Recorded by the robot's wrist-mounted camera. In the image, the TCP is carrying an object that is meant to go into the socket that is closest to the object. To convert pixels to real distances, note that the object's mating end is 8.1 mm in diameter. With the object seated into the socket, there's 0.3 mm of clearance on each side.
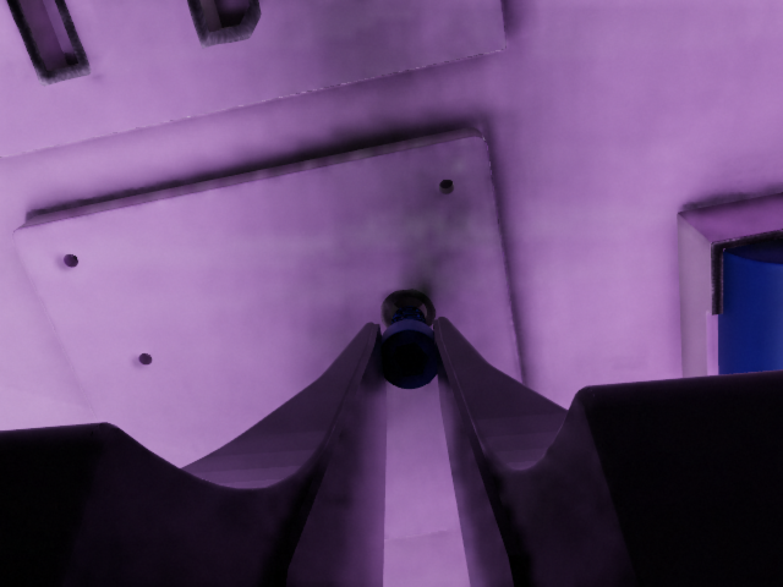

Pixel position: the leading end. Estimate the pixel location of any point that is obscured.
(408, 321)
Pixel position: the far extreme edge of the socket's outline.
(409, 329)
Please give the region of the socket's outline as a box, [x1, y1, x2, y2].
[390, 297, 426, 329]
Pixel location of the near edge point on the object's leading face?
(408, 305)
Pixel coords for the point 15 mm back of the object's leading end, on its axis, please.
(409, 340)
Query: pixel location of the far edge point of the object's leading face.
(409, 338)
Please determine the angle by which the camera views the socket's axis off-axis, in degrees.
27
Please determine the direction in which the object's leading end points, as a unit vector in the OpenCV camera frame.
[0.02, -0.23, 0.97]
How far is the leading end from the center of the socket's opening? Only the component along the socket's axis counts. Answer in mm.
4 mm
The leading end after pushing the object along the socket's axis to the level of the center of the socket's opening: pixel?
(408, 314)
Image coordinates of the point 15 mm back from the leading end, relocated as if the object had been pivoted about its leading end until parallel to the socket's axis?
(409, 353)
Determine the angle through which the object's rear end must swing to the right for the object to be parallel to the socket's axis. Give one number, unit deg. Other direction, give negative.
0
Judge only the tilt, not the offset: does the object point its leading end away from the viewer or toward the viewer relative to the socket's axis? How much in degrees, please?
12 degrees away
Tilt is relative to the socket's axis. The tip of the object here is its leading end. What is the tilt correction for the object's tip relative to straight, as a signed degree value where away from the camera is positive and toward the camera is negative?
-12°
